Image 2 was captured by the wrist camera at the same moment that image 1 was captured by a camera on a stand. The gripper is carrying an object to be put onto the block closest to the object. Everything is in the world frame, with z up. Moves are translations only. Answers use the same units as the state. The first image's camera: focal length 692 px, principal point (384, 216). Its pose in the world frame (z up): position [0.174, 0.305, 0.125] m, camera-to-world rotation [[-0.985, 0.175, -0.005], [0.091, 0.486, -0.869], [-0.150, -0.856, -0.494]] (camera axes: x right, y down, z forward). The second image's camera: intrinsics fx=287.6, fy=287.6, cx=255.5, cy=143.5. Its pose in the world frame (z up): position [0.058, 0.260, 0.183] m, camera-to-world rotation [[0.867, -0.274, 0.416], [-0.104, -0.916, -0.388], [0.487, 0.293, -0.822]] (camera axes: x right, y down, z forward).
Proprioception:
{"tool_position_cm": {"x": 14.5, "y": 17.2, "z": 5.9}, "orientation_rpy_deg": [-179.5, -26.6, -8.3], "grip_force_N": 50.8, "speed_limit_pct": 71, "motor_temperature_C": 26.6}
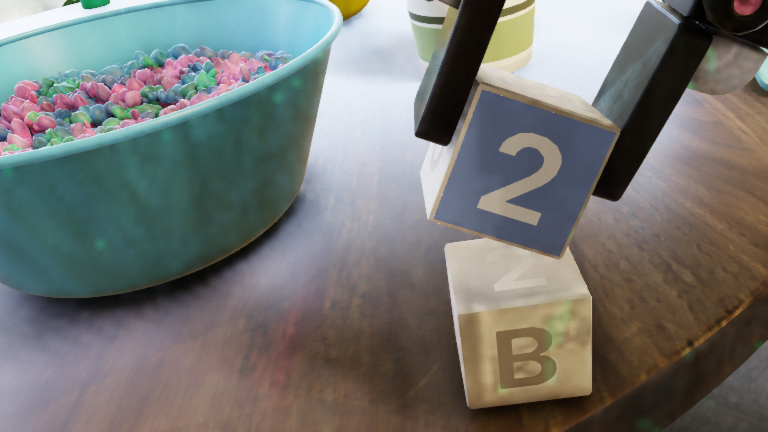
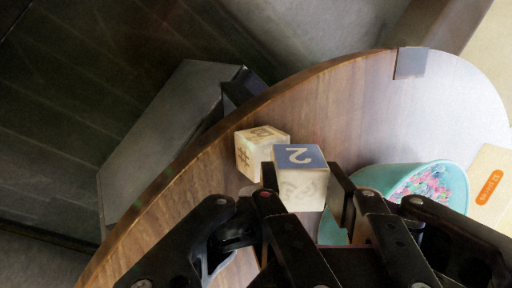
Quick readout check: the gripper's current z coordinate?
5.9 cm
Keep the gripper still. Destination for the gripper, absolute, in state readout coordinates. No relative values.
{"x": 14.5, "y": 17.2, "z": 5.9}
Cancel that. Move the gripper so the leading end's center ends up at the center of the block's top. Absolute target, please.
{"x": 14.0, "y": 17.1, "z": 4.3}
